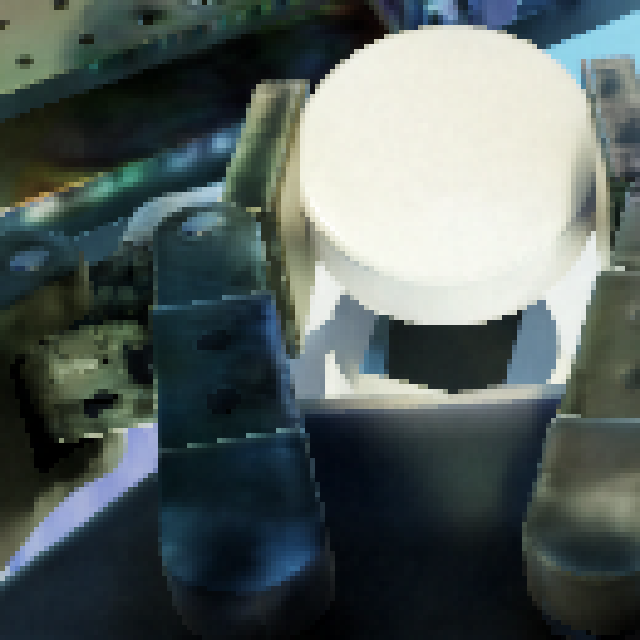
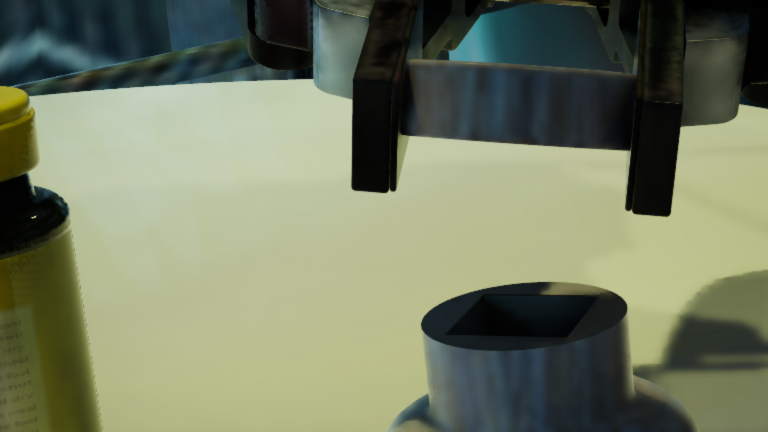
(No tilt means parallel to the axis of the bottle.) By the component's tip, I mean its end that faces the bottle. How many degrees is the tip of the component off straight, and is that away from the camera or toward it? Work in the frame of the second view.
13°, toward the camera
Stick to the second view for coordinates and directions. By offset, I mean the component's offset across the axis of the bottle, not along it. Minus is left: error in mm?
2 mm
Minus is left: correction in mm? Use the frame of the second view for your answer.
-2 mm
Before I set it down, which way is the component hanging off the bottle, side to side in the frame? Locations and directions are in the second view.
Right
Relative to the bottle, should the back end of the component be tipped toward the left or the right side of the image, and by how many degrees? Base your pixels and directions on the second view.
Toward the left side, 9 degrees
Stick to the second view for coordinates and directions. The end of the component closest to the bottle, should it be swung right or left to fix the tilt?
It should be swung right.
